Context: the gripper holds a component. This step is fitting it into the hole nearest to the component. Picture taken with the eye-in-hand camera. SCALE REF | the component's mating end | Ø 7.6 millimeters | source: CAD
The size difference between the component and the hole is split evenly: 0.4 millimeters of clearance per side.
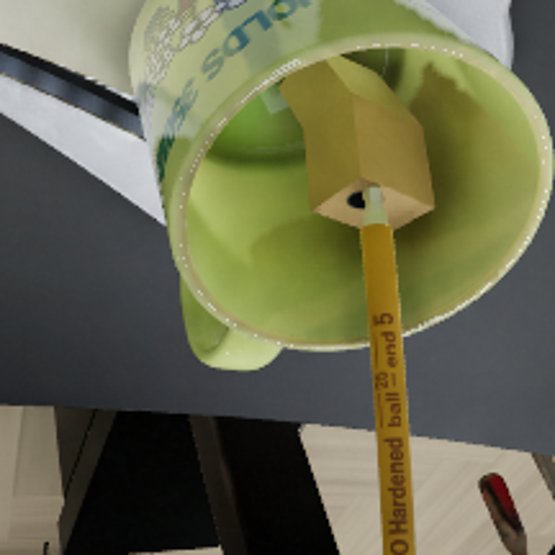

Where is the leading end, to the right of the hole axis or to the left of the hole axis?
Right
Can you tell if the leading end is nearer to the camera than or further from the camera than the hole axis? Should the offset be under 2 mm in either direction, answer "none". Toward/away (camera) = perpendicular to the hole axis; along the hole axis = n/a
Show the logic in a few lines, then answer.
Leading end at (372, 189), hole at (365, 200)
Gap along the axis ≈ 1.9 mm
Pushed straight in, it lands at (371, 183)
Its miss has a component of 16.3 px nearer to the camera
Scale that way ≈ 2.1 px/mm
Offset = 16.3 / 2.1 = 7.8 mm
=> Nearer
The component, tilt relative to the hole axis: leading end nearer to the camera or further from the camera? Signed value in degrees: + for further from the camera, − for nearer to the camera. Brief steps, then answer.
Leading end at (372, 189)
50 mm back along its center line: (389, 382)
If it were straight, that would be at (390, 376)
The difference has a component of 6.9 px further from the camera
At about 1.39 px/mm, that's 6.9 / 1.39 = 5.0 mm
Its tail end leans asin(5.0 / 50) = 6° that way, so its leading end points nearer to the camera
=> -6
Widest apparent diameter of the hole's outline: 34 px
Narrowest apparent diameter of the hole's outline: 17 px
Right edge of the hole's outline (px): (381, 198)
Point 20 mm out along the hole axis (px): (372, 267)
